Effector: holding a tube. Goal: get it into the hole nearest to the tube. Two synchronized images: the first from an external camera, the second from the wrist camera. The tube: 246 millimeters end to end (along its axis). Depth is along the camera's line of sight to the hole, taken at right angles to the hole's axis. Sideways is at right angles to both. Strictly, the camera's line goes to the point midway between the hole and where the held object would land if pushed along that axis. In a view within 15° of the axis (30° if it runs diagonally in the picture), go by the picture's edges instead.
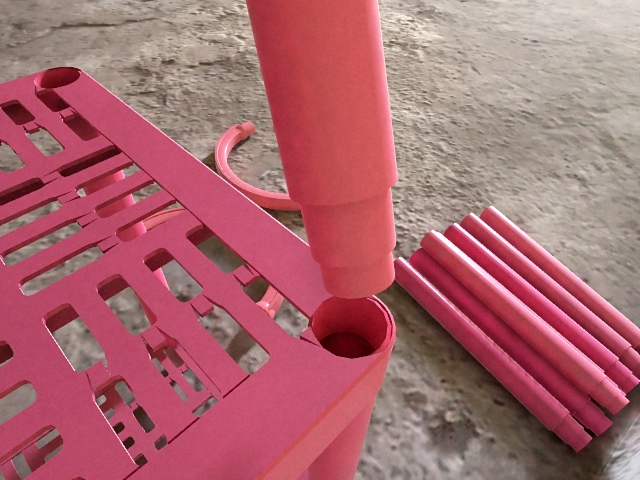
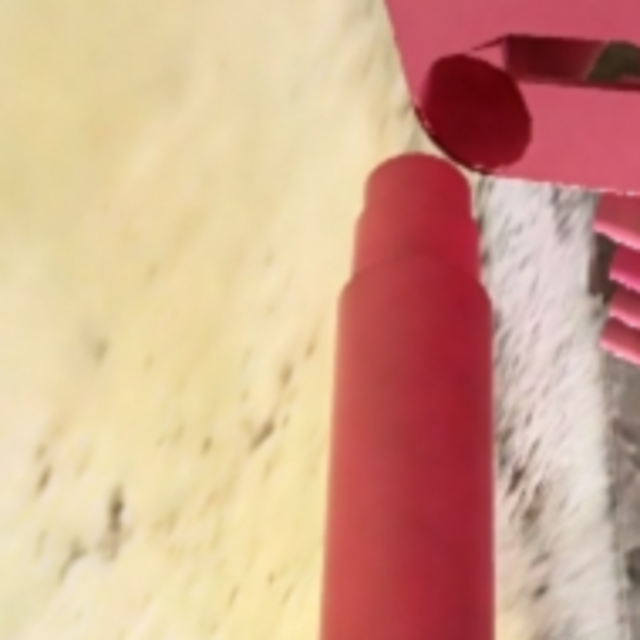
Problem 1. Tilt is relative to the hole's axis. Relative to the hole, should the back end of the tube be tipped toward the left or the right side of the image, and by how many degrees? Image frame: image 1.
Toward the right side, 15 degrees
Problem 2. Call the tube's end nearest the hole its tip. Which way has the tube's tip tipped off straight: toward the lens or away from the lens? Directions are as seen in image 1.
Toward the lens, by 21°.
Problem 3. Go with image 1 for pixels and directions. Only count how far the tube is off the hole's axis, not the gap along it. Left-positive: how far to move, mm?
1 mm
